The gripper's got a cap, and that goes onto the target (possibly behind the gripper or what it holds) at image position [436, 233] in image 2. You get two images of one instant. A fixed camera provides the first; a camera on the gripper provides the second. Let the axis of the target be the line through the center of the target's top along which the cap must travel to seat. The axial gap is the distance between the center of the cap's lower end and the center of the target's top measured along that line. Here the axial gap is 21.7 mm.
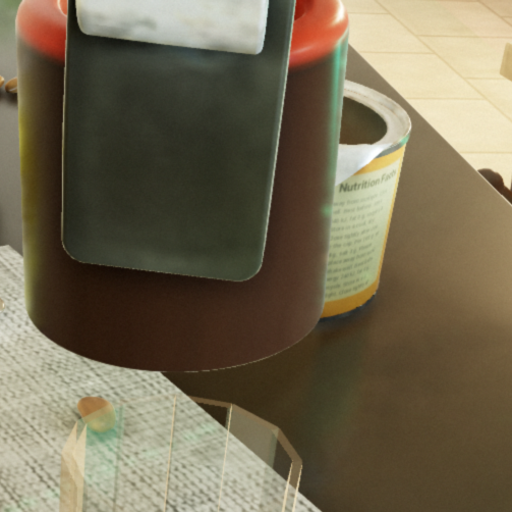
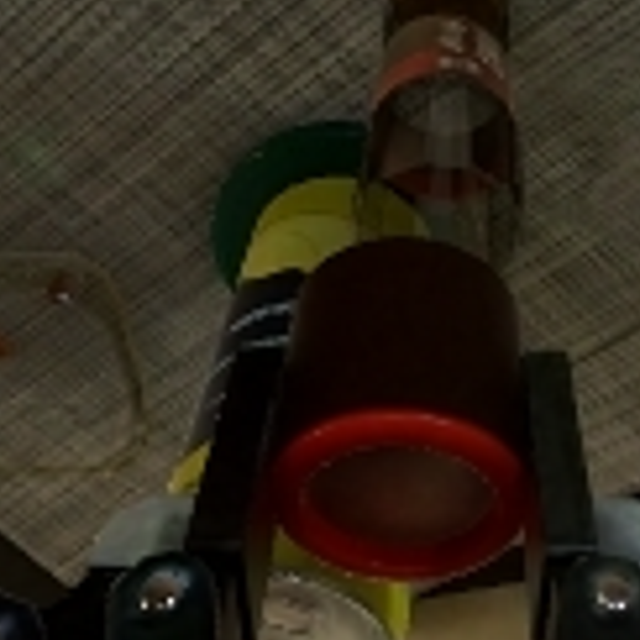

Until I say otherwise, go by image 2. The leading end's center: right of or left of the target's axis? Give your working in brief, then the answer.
Leading end at [406, 322], target at [436, 233]
Gap along the axis ≈ 21.7 mm
Pushed straight on, it lands at [414, 247]
Its miss has a component of 21.1 px left
Scale that way ≈ 5.35 px/mm
Offset = 21.1 / 5.35 = 3.9 mm
Answer: Left
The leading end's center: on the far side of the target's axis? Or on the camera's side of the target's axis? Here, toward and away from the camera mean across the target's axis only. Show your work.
Image 2: leading end at [406, 322], target at [436, 233]
Image 1: leading end at [174, 297], target at [182, 456]
Let g be the gap along the axis, d the offset away from image 2's camera, and s the offset to the right in image 2
s ≈ -4.0 mm
In image 2 it looks 15.4 mm out along the axis: 0.58 g + 0.81 d + 0.01 s = 15.4
In image 1 it looks 20.4 mm out along the axis: 0.83 g + 0.06 d - 0.55 s = 20.4
Solving: g = 21.7 mm, d = 3.5 mm
Answer: Far side
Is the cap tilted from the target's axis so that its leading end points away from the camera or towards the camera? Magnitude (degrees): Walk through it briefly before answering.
If it were straight, the cap would be seen about 40° from end-on
It's seen about 45° from end-on
Its rear end leans 45 - 40 = 5° away from the camera, so its leading end points towards the camera
Answer: 5° towards
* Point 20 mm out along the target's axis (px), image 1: [196, 327]
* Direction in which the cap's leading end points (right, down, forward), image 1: [-0.01, 0.80, 0.60]
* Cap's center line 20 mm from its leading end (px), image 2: [400, 415]
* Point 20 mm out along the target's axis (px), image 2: [431, 302]
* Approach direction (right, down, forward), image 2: [0.03, -0.53, 0.85]
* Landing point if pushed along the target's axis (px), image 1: [161, 437]
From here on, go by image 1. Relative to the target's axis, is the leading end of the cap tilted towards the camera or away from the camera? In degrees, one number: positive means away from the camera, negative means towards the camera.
1
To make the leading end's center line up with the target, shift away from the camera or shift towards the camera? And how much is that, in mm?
4.3 mm towards
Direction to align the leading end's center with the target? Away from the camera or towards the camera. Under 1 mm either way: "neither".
Towards
